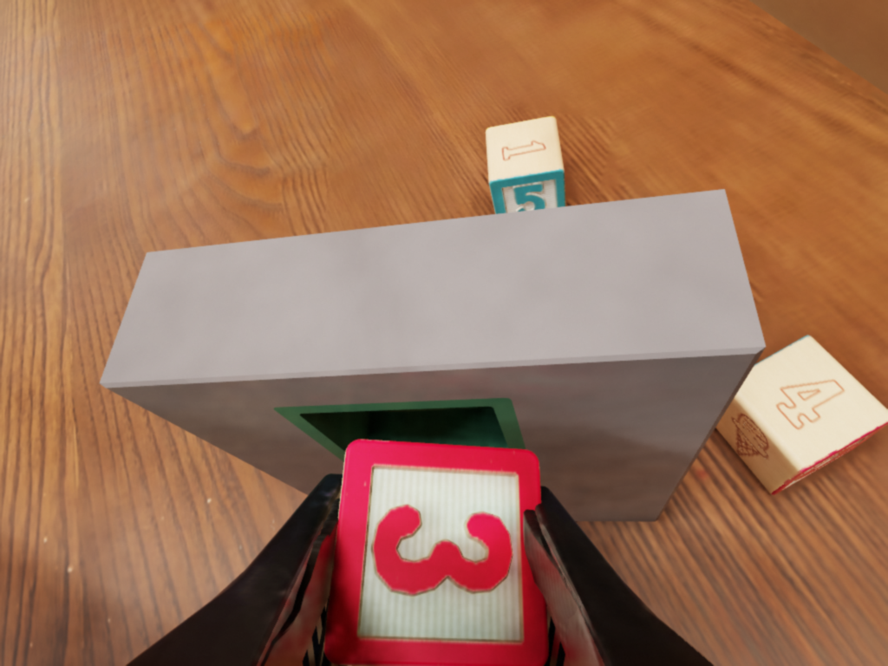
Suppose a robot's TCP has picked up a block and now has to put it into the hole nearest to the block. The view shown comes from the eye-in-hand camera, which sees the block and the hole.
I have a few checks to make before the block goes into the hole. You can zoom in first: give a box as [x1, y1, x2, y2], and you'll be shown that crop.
[210, 136, 740, 666]
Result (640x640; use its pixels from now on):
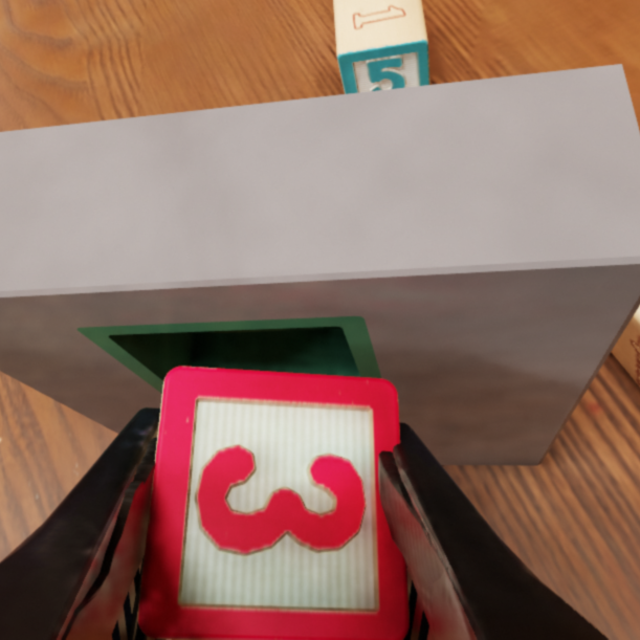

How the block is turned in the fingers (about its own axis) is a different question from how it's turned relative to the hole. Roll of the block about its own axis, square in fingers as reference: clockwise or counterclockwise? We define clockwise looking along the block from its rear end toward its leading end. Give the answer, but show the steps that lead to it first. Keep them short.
Across its leading end, its midline runs from (169, 394) to (369, 406)
Square in the fingers, that would run from (170, 397) to (371, 403)
So it's rolled about 6° clockwise
Answer: clockwise

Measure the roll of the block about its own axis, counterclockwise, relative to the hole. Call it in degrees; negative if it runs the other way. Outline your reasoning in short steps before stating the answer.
Across its leading end, its midline runs from (169, 394) to (369, 406)
Matched to the hole, that would run from (176, 402) to (372, 397)
So it's rolled about 19° clockwise
Answer: -19

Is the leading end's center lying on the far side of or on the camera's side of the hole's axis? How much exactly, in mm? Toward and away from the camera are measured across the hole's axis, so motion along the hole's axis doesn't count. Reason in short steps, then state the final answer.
Leading end at (271, 400), hole at (251, 369)
Gap along the axis ≈ 8.0 mm
Pushed straight in, it lands at (273, 348)
Its miss has a component of 22.5 px towards the camera
Scale that way ≈ 1.98 px/mm
Offset = 22.5 / 1.98 = 11.4 mm
Answer: 11.4 mm to the camera's side

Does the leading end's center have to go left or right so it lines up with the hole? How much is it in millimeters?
3.4 mm left

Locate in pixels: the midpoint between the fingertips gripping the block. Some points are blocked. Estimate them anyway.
(273, 450)

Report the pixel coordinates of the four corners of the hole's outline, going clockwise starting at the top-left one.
(106, 335), (341, 326), (368, 396), (187, 399)

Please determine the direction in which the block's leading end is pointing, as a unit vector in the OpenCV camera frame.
[0.03, -0.88, 0.47]

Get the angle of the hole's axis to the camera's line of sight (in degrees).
73
